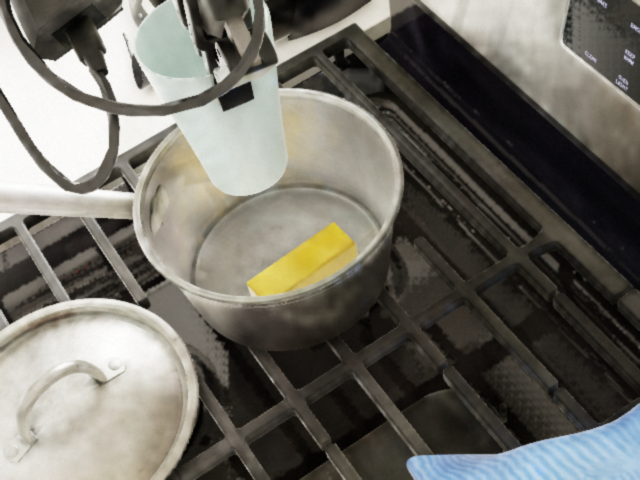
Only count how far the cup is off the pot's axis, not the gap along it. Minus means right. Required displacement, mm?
-7.4 mm
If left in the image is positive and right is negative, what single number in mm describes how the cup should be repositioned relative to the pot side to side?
-7.4 mm
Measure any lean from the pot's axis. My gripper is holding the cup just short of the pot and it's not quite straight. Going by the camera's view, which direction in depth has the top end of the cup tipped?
Away from the camera
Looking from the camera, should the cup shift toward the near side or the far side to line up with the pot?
Near side
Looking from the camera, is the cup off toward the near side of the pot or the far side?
Far side
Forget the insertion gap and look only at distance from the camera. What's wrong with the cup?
Too far from the camera.
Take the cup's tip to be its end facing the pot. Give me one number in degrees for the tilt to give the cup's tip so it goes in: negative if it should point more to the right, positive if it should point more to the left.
+1.7°
